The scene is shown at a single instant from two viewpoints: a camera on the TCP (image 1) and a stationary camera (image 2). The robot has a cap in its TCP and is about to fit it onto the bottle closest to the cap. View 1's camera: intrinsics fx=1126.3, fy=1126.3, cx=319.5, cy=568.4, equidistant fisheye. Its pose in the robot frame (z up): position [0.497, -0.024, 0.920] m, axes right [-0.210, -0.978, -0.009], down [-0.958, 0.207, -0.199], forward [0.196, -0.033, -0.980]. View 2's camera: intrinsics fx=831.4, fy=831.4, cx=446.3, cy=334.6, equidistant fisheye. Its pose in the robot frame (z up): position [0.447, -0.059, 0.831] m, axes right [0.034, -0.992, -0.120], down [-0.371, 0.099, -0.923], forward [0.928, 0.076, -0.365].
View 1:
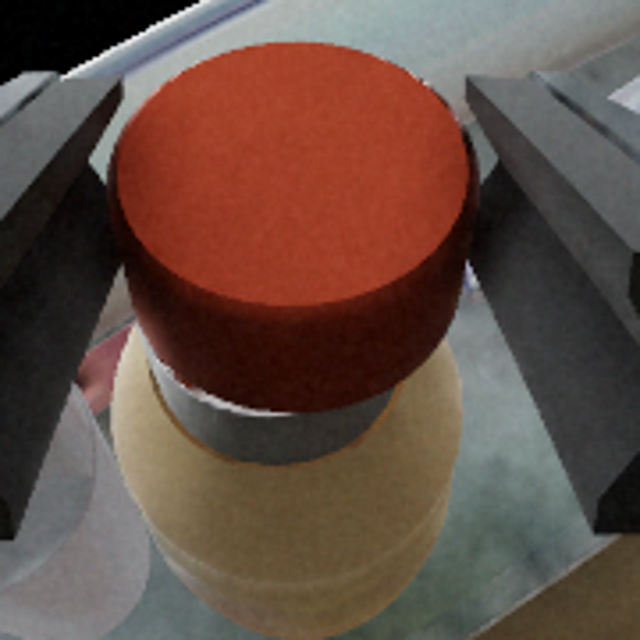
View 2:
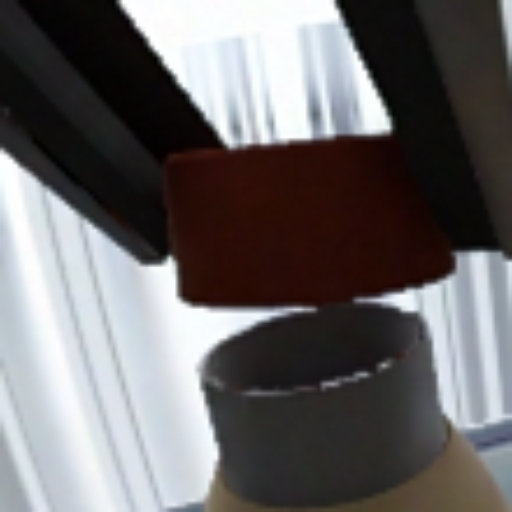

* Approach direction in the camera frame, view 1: [0.01, 0.20, 0.98]
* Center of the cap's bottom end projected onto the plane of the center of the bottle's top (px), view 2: (328, 347)
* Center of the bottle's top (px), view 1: (271, 292)
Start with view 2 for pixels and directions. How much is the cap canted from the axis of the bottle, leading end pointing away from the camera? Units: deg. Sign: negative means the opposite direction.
-7
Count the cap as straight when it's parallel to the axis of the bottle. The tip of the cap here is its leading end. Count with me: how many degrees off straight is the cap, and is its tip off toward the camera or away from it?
7 degrees, toward the camera.
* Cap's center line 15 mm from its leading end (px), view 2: (306, 175)
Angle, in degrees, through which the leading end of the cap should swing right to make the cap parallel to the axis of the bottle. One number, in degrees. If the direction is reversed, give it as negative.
4
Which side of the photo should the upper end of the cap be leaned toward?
The left.
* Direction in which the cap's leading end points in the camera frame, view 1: [0.00, 0.33, 0.94]
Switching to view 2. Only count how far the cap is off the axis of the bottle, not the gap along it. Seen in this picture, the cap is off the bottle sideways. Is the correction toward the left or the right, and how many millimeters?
Toward the left, 2 mm
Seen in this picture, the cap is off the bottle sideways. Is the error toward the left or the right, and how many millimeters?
Toward the right, 2 mm
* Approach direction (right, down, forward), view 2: [0.12, 0.92, 0.37]
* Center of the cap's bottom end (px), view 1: (295, 267)
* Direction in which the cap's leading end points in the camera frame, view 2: [0.07, 0.97, 0.24]
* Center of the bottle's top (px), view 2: (311, 343)
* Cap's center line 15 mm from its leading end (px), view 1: (293, 189)
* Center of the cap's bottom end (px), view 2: (316, 279)
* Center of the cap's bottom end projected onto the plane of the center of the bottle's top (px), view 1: (297, 303)
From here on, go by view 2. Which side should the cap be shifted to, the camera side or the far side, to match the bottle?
The far side, 3 mm.
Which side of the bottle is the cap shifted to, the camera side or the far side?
The camera side, 3 mm.
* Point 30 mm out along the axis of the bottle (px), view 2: (276, 146)
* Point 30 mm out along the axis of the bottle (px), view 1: (257, 171)
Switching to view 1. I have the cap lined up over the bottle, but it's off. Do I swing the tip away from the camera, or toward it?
Away from the camera.
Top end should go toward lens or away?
toward
